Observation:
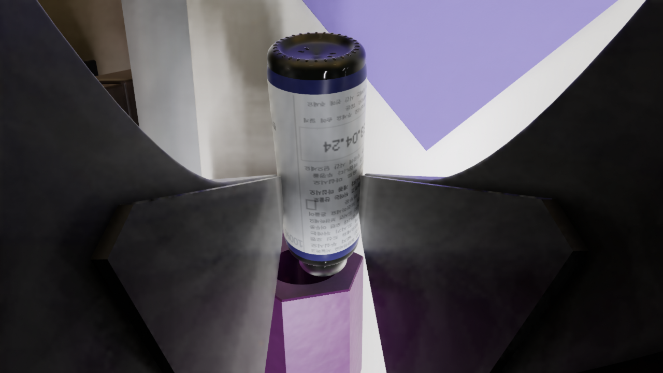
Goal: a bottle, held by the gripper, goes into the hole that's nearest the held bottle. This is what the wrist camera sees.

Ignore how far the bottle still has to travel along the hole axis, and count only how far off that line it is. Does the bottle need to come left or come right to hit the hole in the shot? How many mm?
Left, 6.5 mm
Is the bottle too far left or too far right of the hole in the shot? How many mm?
Right, 6.5 mm
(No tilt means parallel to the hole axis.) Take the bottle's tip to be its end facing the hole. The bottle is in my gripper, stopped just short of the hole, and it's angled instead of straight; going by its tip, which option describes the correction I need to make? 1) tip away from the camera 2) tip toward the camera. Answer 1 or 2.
2
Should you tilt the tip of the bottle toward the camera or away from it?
toward
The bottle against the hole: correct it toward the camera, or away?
away
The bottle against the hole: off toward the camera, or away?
toward the camera
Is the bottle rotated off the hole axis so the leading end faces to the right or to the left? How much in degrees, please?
1 deg right
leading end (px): [323, 257]
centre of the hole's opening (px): [304, 264]
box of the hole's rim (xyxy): [268, 247, 340, 284]
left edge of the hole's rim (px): [268, 265]
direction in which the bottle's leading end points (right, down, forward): [0.01, 0.80, 0.60]
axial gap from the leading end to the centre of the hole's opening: 9.7 mm
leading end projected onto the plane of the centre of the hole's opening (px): [323, 282]
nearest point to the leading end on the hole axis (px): [303, 240]
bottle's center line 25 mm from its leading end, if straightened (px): [321, 187]
